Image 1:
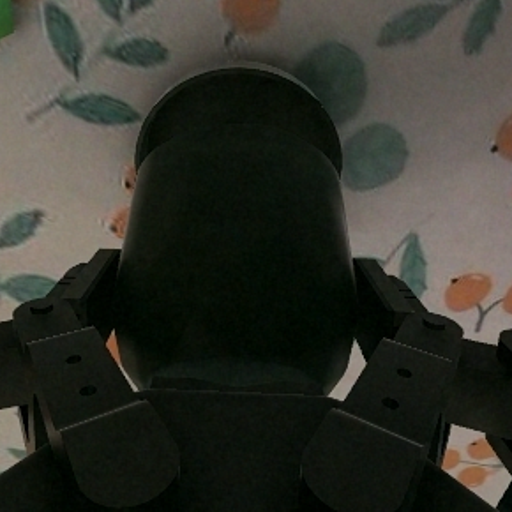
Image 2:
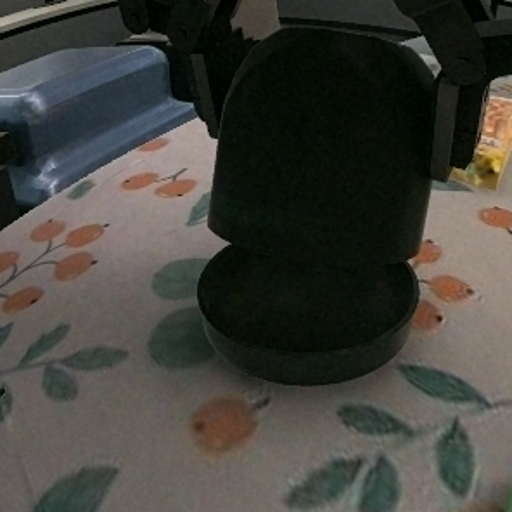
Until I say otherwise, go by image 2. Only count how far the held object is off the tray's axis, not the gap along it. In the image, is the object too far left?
No
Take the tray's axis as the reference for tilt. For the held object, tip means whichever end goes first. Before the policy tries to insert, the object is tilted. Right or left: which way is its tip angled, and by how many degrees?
Left, 6 degrees
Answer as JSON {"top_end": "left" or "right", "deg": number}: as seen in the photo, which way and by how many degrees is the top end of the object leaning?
{"top_end": "right", "deg": 6}
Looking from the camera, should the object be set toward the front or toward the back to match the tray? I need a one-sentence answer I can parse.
It should be set toward the front.
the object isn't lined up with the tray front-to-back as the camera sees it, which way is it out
back, away from the camera
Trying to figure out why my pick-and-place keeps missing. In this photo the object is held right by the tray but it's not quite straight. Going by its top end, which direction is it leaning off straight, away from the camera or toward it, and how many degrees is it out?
Away from the camera, 15°
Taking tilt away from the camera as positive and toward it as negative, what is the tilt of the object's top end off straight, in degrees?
+15°
